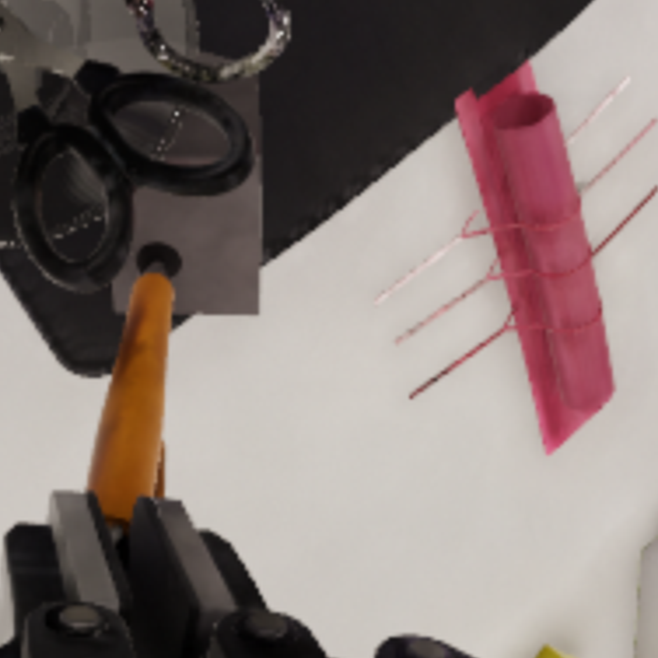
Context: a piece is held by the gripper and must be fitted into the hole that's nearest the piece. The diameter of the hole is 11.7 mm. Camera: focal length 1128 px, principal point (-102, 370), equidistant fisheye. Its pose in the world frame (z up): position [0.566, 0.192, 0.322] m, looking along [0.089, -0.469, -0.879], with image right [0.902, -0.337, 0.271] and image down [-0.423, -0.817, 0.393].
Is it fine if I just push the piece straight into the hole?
Not yet. Swing the piece's tail end 15° away from the camera, pivoting on its leading end. Then guide it straight in.
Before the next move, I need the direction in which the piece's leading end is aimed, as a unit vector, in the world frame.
[0.50, -0.13, -0.86]
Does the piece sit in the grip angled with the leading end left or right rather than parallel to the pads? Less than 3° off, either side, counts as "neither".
Right
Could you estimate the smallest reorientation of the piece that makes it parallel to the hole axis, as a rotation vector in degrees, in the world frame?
[12, -5, 8]
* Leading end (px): (157, 265)
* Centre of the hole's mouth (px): (158, 261)
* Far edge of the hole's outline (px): (156, 280)
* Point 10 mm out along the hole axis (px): (155, 285)
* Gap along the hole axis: 2.3 mm
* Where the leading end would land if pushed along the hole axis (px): (157, 260)
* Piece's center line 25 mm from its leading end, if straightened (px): (148, 328)
